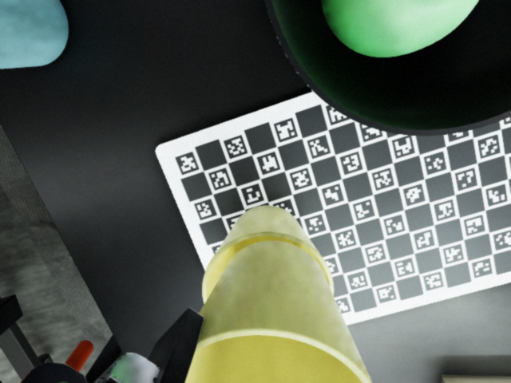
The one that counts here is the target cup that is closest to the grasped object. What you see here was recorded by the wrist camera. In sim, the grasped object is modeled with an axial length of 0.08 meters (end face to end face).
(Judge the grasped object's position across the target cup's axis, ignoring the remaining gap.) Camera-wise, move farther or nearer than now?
Farther
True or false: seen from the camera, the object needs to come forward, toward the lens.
False
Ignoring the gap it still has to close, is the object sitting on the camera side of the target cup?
Yes
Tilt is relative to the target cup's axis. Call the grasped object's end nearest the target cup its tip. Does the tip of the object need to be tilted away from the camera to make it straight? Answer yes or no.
yes
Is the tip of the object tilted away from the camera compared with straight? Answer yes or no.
no
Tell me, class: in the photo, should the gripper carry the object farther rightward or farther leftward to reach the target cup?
It should carry it farther leftward.
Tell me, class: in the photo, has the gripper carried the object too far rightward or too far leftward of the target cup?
It has carried it too far rightward.
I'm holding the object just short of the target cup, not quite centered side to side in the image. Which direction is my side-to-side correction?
Leftward.
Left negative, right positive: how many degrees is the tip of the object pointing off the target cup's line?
3°
